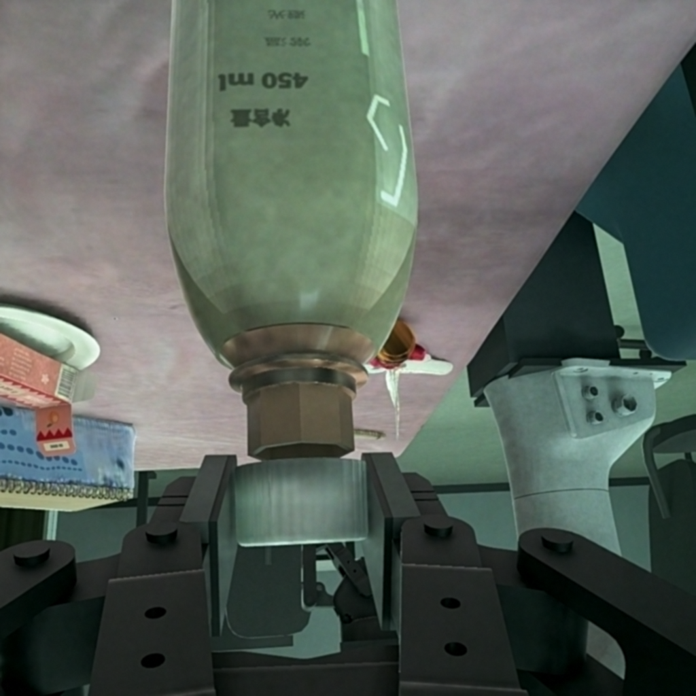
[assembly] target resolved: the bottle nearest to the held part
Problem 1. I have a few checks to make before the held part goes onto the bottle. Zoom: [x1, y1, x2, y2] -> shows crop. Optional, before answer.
[220, 380, 410, 570]
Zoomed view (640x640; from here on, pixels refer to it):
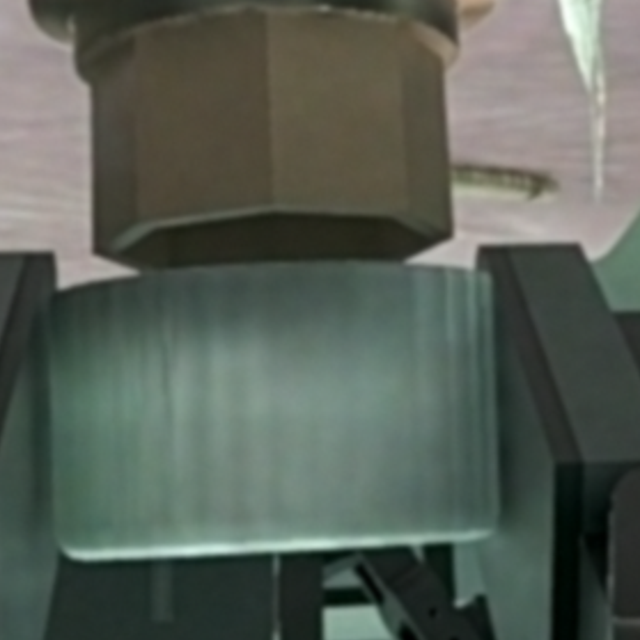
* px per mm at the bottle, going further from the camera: 3.2
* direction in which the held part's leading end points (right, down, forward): [-0.05, -0.96, 0.26]
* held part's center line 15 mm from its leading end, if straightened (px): [281, 524]
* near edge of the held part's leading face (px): [272, 262]
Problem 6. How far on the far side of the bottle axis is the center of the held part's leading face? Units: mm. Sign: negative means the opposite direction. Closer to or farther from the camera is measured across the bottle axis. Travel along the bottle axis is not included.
-0.1
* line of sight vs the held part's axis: 84°
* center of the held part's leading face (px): [273, 287]
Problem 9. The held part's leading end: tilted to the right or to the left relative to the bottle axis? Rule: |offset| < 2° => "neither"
neither
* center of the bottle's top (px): [275, 246]
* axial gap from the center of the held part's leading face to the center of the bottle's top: 2.7 mm
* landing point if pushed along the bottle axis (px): [271, 246]
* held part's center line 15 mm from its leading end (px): [280, 525]
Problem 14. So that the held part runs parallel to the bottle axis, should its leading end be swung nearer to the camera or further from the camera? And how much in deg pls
further, 5°
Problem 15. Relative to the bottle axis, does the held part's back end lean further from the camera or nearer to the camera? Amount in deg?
further, 5°
